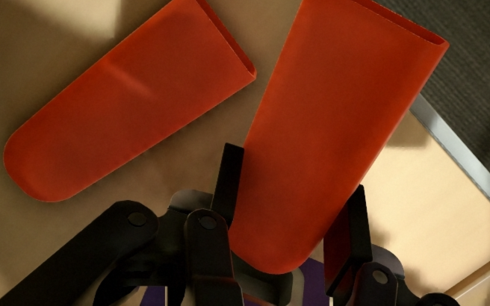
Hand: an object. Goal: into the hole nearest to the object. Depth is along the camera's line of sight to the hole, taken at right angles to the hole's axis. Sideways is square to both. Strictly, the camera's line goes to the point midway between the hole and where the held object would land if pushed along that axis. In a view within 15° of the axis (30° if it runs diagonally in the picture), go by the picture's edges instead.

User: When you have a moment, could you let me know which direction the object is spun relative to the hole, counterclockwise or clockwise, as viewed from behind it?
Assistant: Clockwise
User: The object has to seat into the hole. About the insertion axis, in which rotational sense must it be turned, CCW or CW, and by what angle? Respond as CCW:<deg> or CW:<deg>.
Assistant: CCW:24
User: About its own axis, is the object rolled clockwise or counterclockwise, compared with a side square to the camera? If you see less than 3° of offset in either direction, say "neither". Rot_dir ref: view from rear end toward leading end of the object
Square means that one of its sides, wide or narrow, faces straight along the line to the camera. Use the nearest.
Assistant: Clockwise
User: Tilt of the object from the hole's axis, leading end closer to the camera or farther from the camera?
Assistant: Closer
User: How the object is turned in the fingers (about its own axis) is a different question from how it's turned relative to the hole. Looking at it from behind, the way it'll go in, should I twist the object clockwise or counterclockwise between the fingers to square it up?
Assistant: counterclockwise
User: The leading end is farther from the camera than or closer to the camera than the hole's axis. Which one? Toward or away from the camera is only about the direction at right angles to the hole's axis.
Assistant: Farther
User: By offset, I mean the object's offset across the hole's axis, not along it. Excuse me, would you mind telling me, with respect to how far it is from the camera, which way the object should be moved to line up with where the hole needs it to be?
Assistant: Nearer the camera
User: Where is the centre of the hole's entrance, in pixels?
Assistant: (244, 269)
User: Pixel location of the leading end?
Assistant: (253, 254)
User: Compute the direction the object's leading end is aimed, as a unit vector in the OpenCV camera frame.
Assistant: [-0.39, 0.82, 0.42]
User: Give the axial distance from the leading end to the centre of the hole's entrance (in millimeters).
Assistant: 1.4 mm
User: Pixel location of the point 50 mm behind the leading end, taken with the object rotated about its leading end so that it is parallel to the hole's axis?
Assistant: (309, 160)
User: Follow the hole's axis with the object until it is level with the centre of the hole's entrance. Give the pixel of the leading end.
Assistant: (251, 256)
